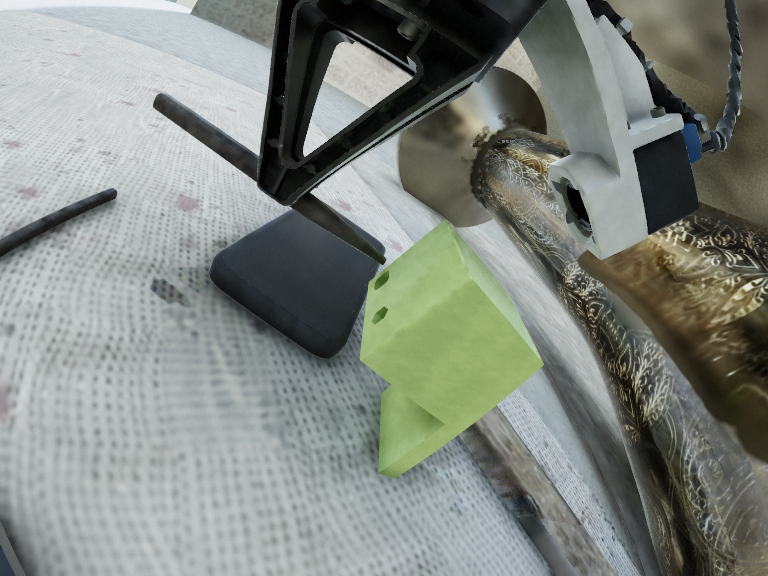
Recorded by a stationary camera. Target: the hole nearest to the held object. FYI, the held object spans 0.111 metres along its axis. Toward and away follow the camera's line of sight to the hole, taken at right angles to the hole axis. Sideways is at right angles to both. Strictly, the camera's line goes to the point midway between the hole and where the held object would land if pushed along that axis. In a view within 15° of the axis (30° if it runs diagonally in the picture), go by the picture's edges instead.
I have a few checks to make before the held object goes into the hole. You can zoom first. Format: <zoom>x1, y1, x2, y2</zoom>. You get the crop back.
<zoom>270, 140, 420, 290</zoom>
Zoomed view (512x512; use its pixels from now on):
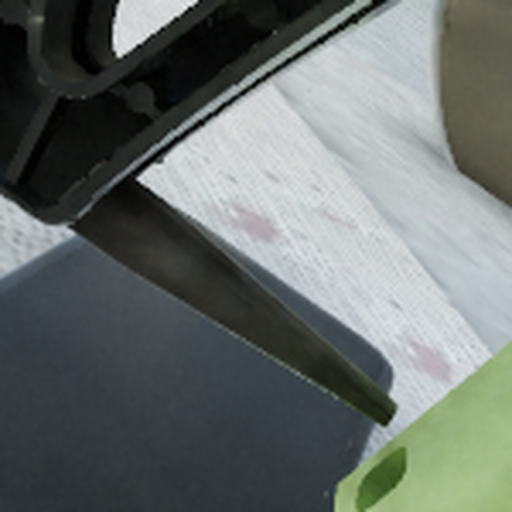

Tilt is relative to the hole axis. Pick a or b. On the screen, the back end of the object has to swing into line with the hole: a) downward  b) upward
b

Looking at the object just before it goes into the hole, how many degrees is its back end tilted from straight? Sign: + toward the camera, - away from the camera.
-12°

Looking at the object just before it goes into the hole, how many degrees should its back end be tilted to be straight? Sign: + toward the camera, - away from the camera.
+12°

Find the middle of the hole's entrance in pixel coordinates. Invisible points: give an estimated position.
[381, 479]

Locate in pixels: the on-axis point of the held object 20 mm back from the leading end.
[231, 297]

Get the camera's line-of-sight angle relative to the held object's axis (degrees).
84

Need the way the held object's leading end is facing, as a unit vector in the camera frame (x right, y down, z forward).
[0.80, 0.58, 0.14]

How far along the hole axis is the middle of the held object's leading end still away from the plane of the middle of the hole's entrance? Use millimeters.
3.4 mm

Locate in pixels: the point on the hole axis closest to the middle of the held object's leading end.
[357, 457]

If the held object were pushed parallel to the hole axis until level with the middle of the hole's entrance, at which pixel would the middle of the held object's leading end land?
[415, 438]

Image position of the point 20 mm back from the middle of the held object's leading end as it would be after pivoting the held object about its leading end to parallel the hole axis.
[249, 278]
